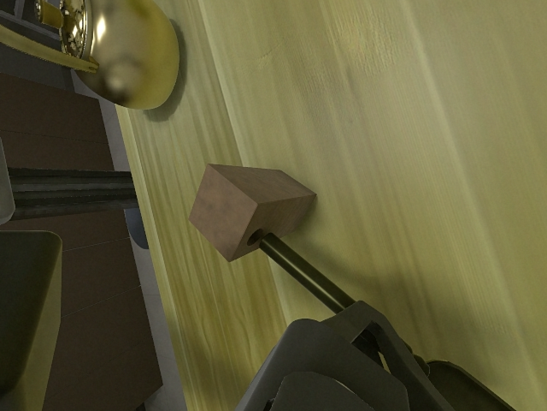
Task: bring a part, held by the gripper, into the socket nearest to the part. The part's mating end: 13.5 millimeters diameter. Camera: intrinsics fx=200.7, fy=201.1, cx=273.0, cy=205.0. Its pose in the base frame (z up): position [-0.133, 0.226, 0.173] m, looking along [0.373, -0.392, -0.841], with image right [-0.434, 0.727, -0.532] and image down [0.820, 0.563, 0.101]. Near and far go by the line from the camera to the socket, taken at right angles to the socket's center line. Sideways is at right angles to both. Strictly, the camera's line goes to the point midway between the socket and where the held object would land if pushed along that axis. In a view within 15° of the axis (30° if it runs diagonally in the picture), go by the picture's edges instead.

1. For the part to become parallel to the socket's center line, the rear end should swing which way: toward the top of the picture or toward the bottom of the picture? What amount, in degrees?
1 deg down
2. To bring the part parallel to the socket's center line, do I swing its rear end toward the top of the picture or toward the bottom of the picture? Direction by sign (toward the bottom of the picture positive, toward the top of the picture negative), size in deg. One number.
1
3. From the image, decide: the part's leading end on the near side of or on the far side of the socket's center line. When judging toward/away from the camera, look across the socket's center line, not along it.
far side
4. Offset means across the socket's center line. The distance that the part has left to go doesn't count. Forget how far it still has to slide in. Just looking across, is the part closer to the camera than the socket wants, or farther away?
farther away
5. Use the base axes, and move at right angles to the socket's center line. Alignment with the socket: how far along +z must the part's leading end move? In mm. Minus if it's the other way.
10.0
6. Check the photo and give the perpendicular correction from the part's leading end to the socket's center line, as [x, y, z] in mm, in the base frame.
[-2.9, 0.0, 10.0]
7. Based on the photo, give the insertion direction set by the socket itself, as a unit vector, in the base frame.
[0.00, -1.00, 0.00]
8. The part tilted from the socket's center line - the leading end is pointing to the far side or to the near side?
far side
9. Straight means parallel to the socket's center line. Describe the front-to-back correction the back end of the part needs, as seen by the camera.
Leaning away from the camera
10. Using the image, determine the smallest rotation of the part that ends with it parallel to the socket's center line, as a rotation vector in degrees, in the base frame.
[-4, 0, -4]
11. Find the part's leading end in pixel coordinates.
(265, 240)
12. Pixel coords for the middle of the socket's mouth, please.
(255, 237)
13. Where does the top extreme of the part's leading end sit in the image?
(272, 232)
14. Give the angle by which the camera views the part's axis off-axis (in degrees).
66
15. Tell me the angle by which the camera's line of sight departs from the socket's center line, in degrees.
69
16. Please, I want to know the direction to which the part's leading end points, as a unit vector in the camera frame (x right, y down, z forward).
[-0.72, -0.51, 0.47]
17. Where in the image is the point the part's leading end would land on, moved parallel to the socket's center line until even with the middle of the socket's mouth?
(262, 237)
